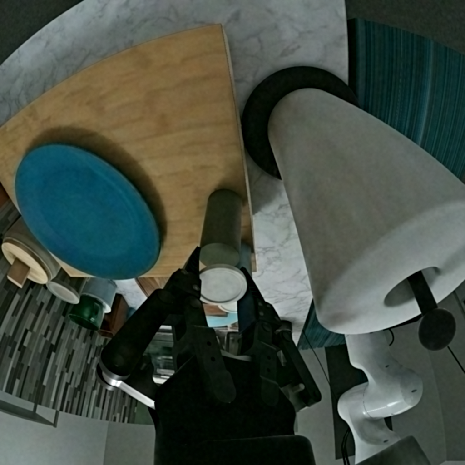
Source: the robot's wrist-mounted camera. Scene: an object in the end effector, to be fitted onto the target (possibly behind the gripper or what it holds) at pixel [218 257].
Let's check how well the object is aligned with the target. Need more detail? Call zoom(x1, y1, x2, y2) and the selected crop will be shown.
zoom(170, 190, 280, 300)
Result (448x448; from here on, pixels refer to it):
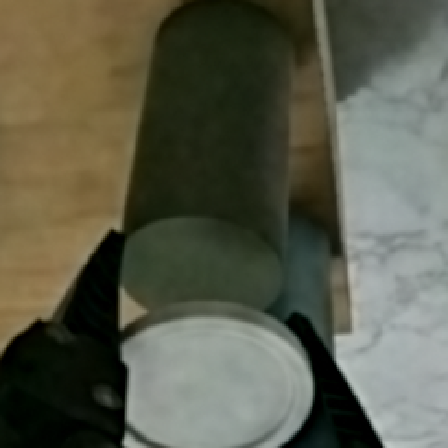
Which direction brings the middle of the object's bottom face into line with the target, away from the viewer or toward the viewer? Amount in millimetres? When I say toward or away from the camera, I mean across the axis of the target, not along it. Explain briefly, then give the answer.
Leading end at [203, 381], target at [199, 275]
Gap along the axis ≈ 32.5 mm
Pushed straight on, it lands at [213, 257]
Its miss has a component of 18.7 px toward the viewer
Scale that way ≈ 2.92 px/mm
Offset = 18.7 / 2.92 = 6.4 mm
So: 6.4 mm away
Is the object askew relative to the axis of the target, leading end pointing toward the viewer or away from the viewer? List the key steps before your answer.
Leading end at [203, 381]
10 mm back along its center line: [204, 417]
If it were straight, that would be at [200, 424]
The difference has a component of 6.2 px toward the viewer
At about 2.68 px/mm, that's 6.2 / 2.68 = 2.3 mm
Its rear end leans asin(2.3 / 10) = 13° that way, so its leading end points away from the viewer
So: away
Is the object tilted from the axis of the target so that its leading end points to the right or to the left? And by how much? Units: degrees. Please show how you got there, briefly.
Leading end at [203, 381]
10 mm back along its center line: [204, 417]
If it were straight, that would be at [200, 424]
The difference has a component of 3.8 px to the right
At about 5.28 px/mm, that's 3.8 / 5.28 = 0.7 mm
Its rear end leans asin(0.7 / 10) = 4° that way, so its leading end points to the left
So: 4° left
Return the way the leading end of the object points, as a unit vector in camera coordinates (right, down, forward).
[-0.06, -0.51, 0.86]
